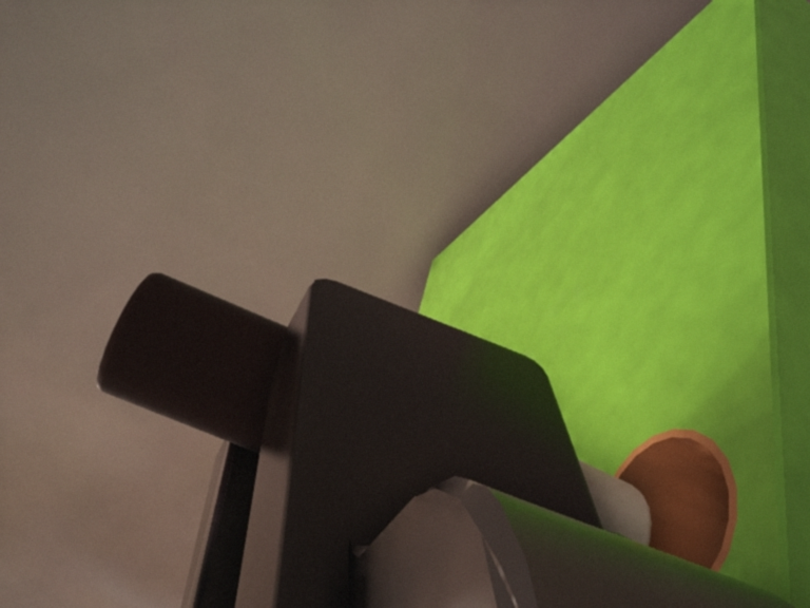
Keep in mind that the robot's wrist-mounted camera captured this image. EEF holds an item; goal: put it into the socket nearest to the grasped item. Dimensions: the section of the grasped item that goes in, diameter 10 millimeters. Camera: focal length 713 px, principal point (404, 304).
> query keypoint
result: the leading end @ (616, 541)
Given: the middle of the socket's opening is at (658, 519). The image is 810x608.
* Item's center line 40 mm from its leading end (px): (186, 346)
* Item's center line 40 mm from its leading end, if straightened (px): (181, 355)
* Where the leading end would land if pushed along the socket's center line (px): (641, 552)
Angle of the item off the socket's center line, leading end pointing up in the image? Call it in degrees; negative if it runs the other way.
-1
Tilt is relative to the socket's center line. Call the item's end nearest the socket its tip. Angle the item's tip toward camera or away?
away
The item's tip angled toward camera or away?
toward
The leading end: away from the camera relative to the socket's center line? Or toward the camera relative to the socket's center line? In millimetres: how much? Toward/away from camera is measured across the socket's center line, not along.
Away, 1 mm
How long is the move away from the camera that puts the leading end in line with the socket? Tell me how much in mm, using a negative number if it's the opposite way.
-1
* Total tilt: 5 degrees
